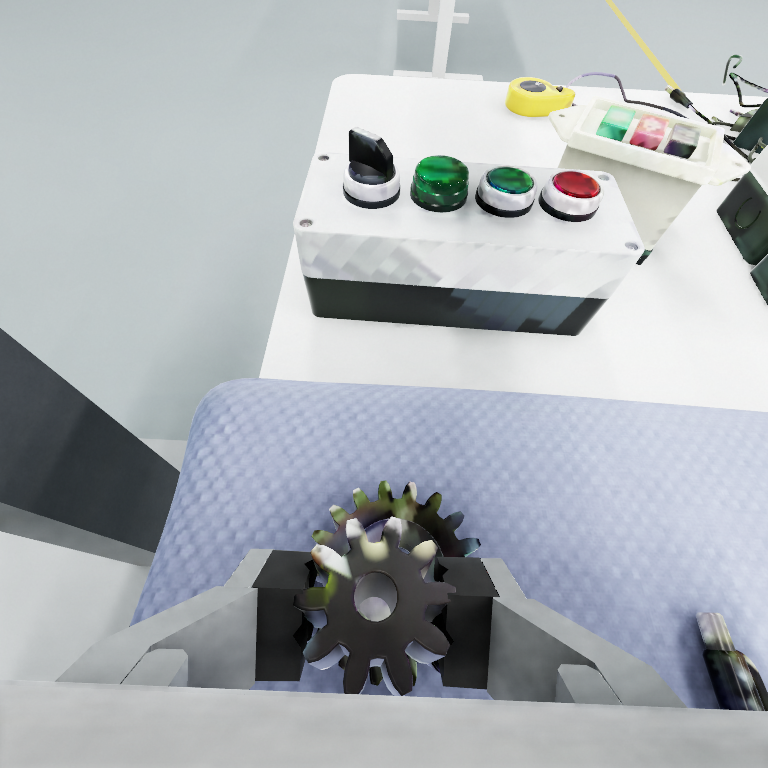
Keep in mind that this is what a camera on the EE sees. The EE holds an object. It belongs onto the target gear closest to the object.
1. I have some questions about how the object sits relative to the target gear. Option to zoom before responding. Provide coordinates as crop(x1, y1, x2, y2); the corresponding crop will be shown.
crop(150, 398, 520, 768)
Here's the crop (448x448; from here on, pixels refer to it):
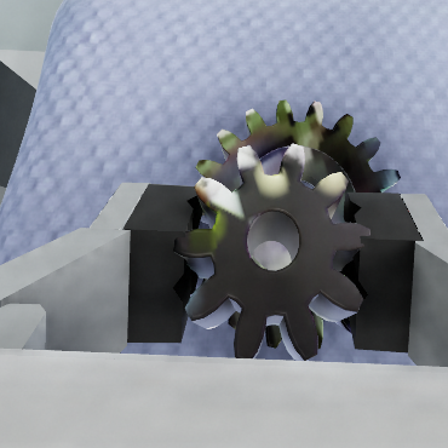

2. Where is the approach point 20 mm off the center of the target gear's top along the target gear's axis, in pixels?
(304, 195)

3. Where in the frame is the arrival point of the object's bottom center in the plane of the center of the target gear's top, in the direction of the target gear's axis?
(270, 265)

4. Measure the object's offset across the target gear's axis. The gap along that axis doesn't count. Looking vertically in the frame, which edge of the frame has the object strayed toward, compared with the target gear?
The bottom edge

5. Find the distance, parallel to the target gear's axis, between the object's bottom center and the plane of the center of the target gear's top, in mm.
Hard to tell when looking along the axis: roughly 2 to 15 mm. A side view would help.

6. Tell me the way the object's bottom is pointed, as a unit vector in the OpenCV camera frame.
[-0.03, 0.62, 0.78]

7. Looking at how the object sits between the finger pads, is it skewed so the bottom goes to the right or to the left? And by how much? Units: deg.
0°

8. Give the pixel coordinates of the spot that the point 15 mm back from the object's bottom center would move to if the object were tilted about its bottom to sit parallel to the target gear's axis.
(271, 263)

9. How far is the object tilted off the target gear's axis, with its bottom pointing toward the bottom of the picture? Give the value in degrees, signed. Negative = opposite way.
+7

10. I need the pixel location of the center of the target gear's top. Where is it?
(297, 208)

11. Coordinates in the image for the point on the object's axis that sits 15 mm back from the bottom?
(272, 250)

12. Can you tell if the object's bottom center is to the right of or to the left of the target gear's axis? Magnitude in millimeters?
5.9 mm left

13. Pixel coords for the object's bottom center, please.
(270, 264)
